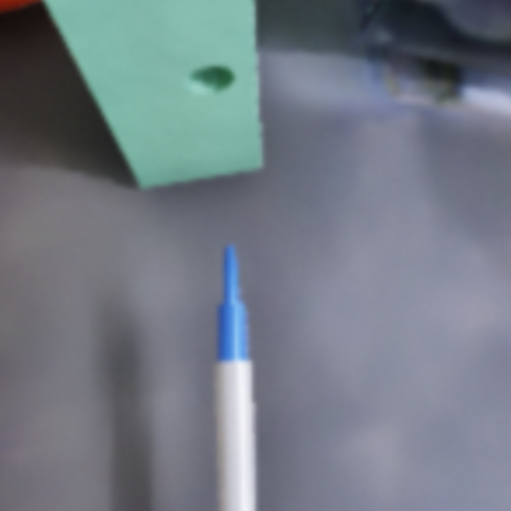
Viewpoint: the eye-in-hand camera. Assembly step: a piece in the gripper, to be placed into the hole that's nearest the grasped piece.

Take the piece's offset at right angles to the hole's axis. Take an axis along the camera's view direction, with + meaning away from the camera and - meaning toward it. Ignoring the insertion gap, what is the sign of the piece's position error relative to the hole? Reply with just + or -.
+

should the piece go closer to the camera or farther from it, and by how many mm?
closer to the camera, 9.1 mm

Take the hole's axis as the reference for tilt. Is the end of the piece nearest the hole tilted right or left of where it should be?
right

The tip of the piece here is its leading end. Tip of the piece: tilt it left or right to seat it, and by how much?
Left by 6.2°

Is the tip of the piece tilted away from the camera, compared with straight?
No

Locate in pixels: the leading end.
[229, 246]

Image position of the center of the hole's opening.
[209, 80]

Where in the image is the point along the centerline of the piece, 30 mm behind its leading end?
[235, 439]

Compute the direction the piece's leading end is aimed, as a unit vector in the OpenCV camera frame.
[-0.03, -1.00, -0.04]

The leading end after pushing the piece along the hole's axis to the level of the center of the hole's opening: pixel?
[210, 111]

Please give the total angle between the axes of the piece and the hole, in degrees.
7.6 deg
